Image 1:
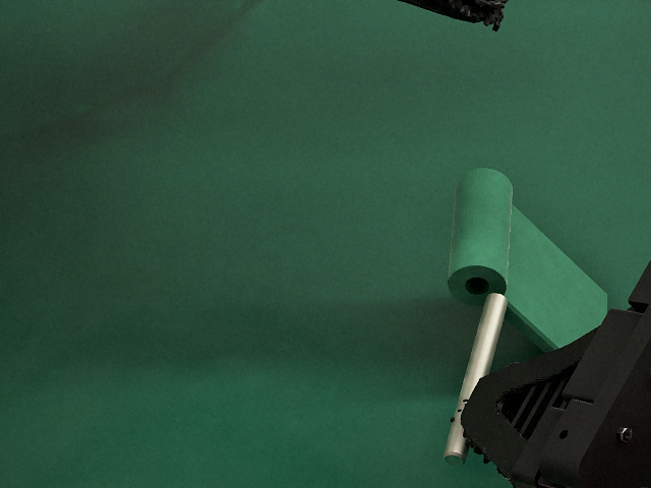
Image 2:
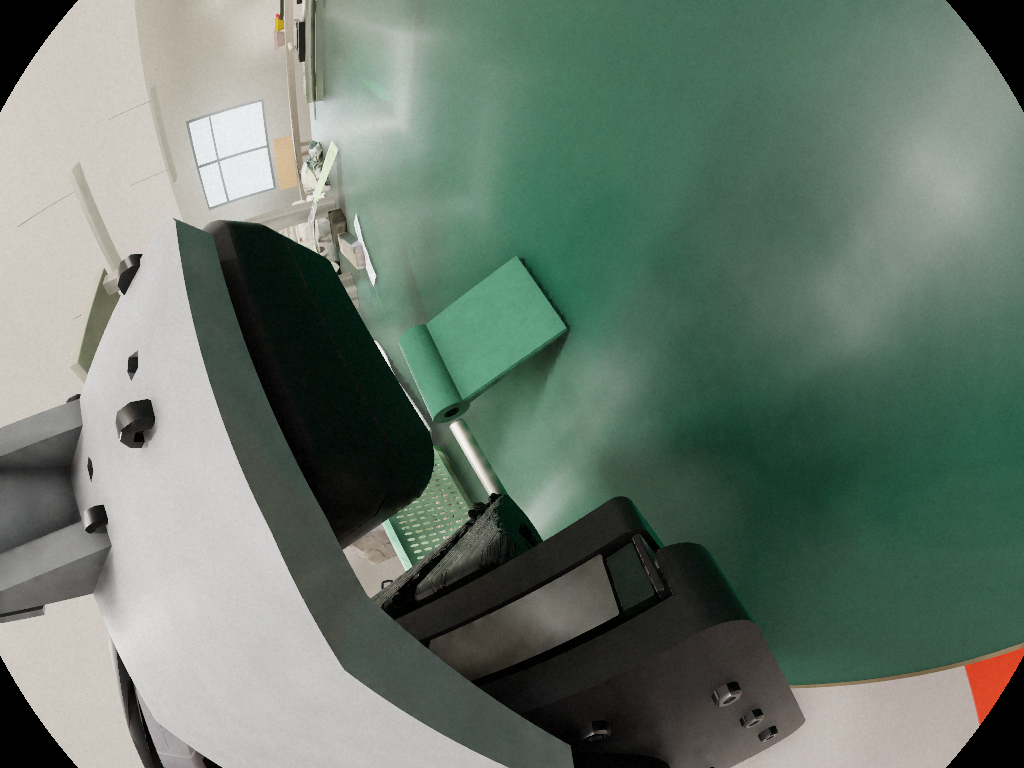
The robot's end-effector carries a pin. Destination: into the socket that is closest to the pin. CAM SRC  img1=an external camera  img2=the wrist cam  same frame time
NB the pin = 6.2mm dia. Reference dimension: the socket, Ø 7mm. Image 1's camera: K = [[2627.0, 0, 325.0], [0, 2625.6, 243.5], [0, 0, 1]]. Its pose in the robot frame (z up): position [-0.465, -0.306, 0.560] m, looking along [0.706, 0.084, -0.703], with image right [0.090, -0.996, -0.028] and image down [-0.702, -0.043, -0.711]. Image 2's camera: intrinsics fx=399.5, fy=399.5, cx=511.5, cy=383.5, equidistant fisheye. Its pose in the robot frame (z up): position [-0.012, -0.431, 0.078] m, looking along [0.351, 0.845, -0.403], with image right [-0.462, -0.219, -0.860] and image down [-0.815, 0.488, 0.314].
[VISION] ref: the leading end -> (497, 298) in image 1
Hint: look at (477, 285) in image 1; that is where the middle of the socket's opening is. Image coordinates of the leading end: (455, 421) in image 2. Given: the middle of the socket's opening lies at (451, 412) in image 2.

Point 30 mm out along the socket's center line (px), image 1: (471, 365)
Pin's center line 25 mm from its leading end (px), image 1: (478, 370)
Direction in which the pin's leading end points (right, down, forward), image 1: [0.25, -0.76, 0.60]
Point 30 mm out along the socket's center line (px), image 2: (485, 479)
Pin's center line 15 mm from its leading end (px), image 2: (475, 456)
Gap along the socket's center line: 6.3 mm
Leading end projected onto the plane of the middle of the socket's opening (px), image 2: (449, 407)
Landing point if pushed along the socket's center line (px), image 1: (498, 282)
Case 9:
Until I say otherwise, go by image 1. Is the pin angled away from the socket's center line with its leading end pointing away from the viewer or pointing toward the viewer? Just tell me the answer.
Toward
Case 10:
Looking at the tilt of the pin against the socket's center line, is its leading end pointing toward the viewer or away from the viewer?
Toward
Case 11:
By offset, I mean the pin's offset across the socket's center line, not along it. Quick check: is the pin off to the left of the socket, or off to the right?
It's off to the right.
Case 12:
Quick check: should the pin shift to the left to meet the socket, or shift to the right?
It should shift to the left.
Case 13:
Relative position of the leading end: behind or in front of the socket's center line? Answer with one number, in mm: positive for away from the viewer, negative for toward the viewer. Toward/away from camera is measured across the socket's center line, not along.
-2.0
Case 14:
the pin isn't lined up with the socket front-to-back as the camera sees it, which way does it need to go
back, away from the camera
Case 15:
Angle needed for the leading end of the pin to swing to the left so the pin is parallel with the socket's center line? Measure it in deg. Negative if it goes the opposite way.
+9
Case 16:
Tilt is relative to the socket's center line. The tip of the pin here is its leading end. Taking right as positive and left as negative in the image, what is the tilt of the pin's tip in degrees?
9°
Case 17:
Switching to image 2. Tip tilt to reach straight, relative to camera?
11° away from the camera.
